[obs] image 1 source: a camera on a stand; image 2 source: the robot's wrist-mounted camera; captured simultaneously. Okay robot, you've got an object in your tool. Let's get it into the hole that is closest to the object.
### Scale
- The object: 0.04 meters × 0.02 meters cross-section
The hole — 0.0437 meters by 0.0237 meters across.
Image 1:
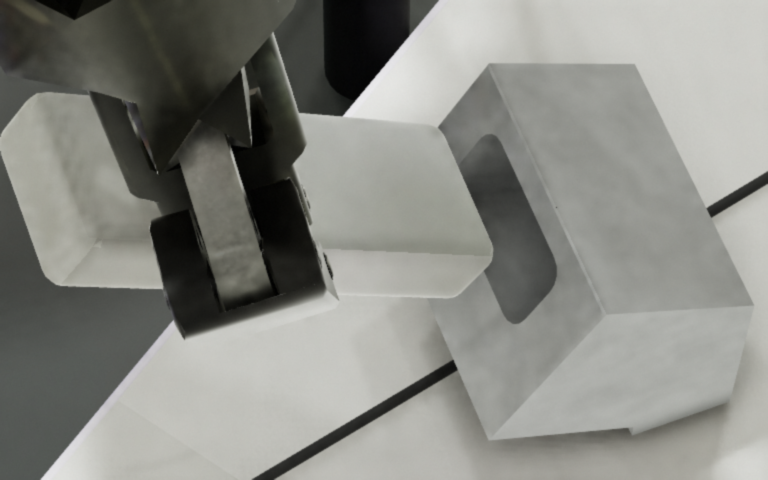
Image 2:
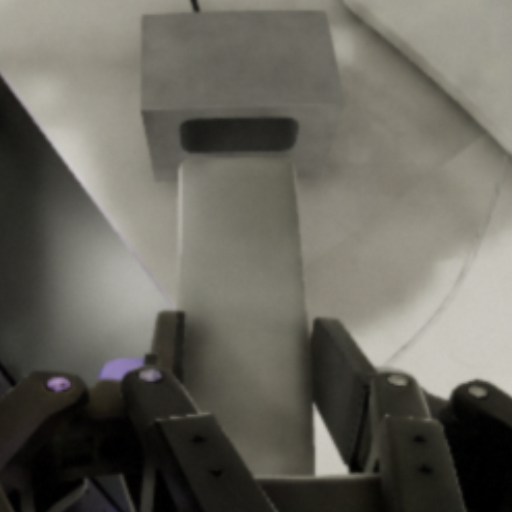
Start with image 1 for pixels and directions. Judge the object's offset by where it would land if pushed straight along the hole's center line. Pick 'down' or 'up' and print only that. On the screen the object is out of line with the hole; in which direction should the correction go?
down

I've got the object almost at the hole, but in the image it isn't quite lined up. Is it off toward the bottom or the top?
top

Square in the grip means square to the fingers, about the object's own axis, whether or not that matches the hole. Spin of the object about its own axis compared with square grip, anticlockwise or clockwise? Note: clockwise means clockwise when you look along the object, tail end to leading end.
anticlockwise

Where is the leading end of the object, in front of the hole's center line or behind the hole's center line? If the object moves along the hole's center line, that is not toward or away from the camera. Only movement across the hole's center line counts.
in front

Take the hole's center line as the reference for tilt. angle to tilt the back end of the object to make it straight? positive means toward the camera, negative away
-4.7°

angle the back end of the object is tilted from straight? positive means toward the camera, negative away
+4.7°

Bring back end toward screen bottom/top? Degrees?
Toward screen bottom, 3.9°

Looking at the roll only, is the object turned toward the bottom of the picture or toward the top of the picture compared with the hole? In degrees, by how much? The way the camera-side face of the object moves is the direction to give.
0.1° down
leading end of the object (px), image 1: (451, 211)
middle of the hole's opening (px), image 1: (502, 228)
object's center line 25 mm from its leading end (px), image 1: (369, 206)
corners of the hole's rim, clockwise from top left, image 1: (492, 123), (563, 277), (512, 333), (444, 182)
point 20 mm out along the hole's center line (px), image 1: (434, 231)
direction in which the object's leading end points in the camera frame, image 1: [0.76, 0.04, 0.65]
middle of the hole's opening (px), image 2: (239, 135)
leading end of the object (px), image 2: (236, 168)
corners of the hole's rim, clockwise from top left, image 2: (178, 119), (301, 117), (293, 151), (181, 153)
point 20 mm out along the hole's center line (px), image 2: (242, 183)
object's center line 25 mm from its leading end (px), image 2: (239, 231)
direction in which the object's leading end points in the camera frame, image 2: [0.06, -0.90, 0.43]
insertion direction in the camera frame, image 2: [0.03, -0.94, 0.33]
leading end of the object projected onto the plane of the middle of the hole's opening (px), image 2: (233, 128)
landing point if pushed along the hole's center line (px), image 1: (508, 209)

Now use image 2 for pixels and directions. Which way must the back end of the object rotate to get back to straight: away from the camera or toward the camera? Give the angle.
Away from the camera, 6.1°
